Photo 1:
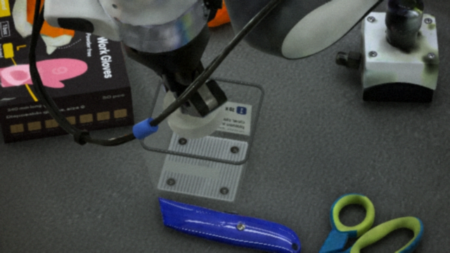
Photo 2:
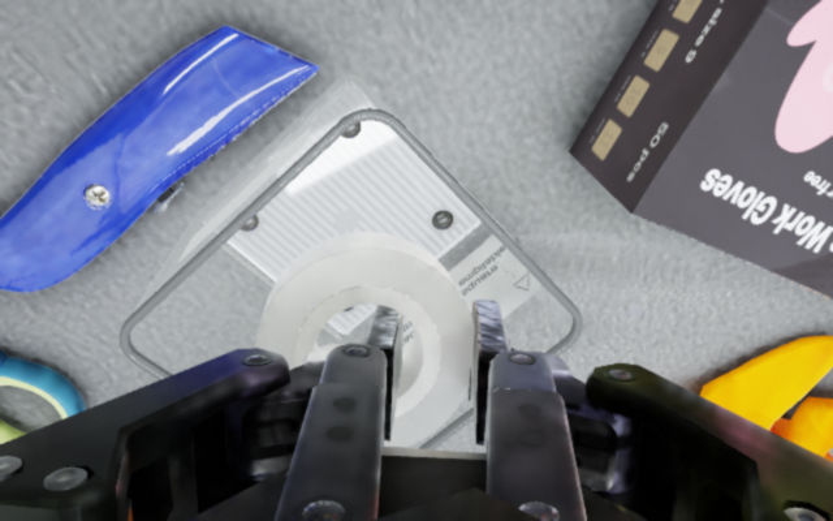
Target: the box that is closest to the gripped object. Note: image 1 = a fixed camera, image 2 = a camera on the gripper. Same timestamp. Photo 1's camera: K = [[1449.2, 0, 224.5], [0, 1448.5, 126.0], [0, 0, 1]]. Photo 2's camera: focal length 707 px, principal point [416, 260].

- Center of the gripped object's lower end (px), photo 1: [196, 113]
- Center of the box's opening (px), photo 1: [203, 115]
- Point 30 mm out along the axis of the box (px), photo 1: [203, 93]
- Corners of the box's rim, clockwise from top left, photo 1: [164, 70], [263, 86], [244, 162], [141, 145]
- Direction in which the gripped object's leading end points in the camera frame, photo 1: [0.18, 0.48, 0.86]
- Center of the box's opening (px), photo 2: [363, 336]
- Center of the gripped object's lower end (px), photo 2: [365, 329]
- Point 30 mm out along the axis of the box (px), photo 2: [373, 407]
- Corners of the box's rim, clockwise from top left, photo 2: [114, 345], [371, 106], [587, 329], [357, 502]
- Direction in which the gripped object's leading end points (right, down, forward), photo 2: [-0.11, -0.25, 0.96]
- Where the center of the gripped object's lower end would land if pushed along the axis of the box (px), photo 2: [362, 312]
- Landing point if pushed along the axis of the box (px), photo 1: [196, 119]

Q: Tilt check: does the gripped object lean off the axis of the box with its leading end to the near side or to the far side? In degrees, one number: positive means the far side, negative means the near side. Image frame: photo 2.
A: 16

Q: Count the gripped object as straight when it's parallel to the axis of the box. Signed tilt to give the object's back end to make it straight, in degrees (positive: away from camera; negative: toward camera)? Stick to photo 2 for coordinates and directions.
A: +16°

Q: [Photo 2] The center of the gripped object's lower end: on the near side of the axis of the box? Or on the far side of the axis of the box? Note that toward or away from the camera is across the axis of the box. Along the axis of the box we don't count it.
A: Near side

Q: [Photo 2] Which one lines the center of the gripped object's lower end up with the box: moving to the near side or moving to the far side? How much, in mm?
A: Far side, 8.4 mm

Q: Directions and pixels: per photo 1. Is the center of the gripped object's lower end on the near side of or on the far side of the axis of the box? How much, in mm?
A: Near side, 5.0 mm
